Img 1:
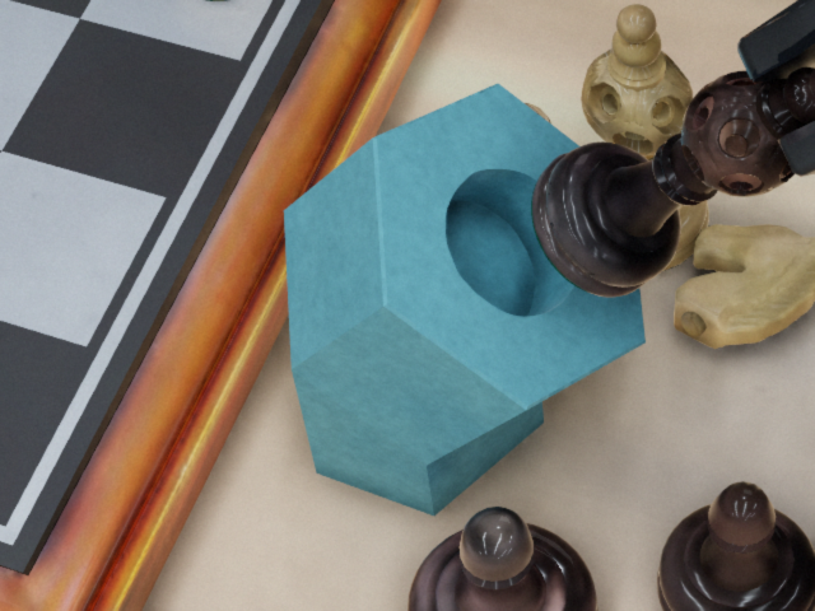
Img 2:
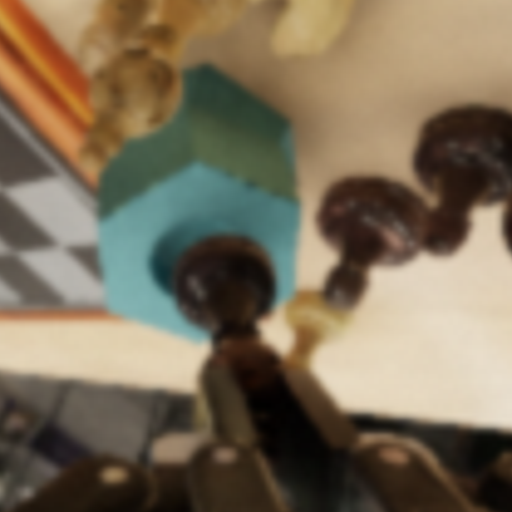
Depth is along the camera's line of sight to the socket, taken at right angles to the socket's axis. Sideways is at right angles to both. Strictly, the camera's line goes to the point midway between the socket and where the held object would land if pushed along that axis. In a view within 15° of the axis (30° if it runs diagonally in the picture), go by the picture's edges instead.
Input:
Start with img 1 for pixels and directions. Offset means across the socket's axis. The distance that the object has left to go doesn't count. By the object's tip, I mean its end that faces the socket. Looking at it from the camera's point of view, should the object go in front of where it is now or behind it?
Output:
front
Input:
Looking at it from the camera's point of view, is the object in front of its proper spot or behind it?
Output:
behind
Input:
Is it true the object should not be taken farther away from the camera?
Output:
Yes
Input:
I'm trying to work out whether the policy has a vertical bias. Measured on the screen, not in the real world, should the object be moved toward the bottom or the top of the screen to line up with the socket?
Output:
Top
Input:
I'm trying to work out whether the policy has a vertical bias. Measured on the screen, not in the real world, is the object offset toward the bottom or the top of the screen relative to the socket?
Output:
Bottom
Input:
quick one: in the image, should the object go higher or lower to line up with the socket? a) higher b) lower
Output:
a
